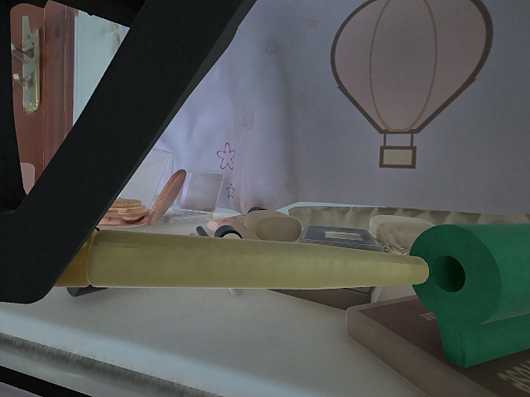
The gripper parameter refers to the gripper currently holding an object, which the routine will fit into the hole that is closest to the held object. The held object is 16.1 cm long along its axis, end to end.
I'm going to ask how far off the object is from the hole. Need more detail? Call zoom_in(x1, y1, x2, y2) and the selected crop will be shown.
zoom_in(240, 157, 480, 397)
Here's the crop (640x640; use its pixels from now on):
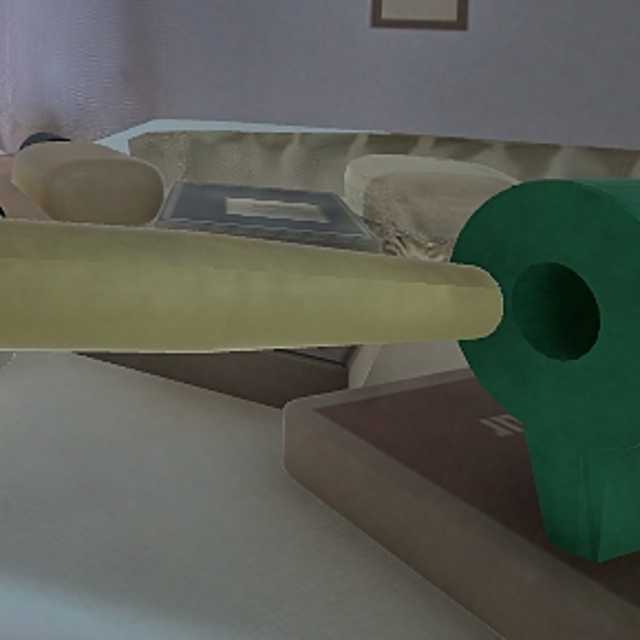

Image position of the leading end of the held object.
x=481, y=301

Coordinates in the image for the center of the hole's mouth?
x=553, y=310

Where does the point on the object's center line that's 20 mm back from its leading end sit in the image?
x=317, y=296

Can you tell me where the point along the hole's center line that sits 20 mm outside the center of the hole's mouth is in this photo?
x=417, y=325

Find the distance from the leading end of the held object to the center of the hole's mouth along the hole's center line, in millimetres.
12.4

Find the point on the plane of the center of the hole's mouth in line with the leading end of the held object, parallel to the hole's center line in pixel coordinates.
x=562, y=293

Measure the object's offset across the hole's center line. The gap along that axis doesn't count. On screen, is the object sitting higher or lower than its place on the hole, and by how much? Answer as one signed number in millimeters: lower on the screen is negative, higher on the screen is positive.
+1.7 mm

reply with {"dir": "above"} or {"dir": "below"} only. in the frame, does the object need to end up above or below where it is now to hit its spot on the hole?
{"dir": "below"}

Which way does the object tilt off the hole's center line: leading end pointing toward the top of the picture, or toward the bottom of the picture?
Down

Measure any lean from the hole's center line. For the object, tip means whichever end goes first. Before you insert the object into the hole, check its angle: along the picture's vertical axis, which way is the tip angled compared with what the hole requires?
Down

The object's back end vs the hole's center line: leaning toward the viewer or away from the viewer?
Away
